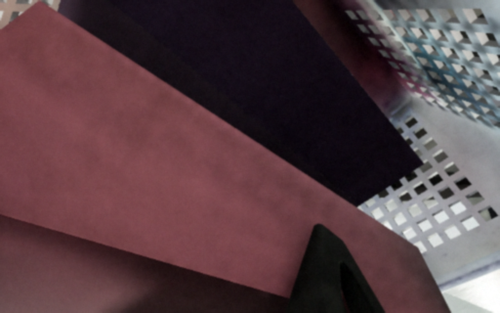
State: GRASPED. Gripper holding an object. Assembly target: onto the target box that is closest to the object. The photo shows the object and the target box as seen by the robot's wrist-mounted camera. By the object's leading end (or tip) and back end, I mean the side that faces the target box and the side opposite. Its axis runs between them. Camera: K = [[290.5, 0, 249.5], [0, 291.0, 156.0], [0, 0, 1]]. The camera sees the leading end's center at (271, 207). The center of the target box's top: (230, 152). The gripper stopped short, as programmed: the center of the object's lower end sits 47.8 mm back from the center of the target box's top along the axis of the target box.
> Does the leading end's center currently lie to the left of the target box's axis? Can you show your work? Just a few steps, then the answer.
Leading end at (271, 207), target box at (230, 152)
Gap along the axis ≈ 47.8 mm
Pushed straight on, it lands at (261, 147)
Its miss has a component of 31.6 px to the right
Scale that way ≈ 1.63 px/mm
Offset = 31.6 / 1.63 = 19.4 mm
So: no

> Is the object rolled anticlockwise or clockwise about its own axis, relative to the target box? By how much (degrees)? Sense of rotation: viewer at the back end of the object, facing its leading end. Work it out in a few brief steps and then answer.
Across its leading end, its midline runs from (234, 231) to (316, 177)
Matched to the target box, that would run from (233, 231) to (317, 177)
So it's rolled about 2° anticlockwise
So: anticlockwise, 2 degrees

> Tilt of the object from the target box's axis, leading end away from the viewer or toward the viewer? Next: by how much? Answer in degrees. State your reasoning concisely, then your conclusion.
Leading end at (271, 207)
30 mm back along its center line: (280, 267)
If it were straight, that would be at (280, 263)
The difference has a component of 4.4 px away from the viewer
At about 1.32 px/mm, that's 4.4 / 1.32 = 3.3 mm
Its back end leans asin(3.3 / 30) = 6° that way, so its leading end points toward the viewer
So: toward, 6 degrees

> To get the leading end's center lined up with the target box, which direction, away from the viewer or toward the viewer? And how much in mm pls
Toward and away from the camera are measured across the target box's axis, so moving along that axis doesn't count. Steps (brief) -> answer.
Leading end at (271, 207), target box at (230, 152)
Gap along the axis ≈ 47.8 mm
Pushed straight on, it lands at (261, 147)
Its miss has a component of 1.7 px toward the viewer
Scale that way ≈ 1.29 px/mm
Offset = 1.7 / 1.29 = 1.3 mm
So: away, 1.3 mm

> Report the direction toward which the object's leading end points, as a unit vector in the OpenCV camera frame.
[-0.07, -0.71, 0.70]

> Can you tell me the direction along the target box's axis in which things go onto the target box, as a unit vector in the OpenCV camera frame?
[-0.07, -0.63, 0.78]

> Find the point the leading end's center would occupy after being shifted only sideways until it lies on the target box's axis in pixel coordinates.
(231, 212)

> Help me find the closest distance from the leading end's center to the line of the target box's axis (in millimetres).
19.4 mm
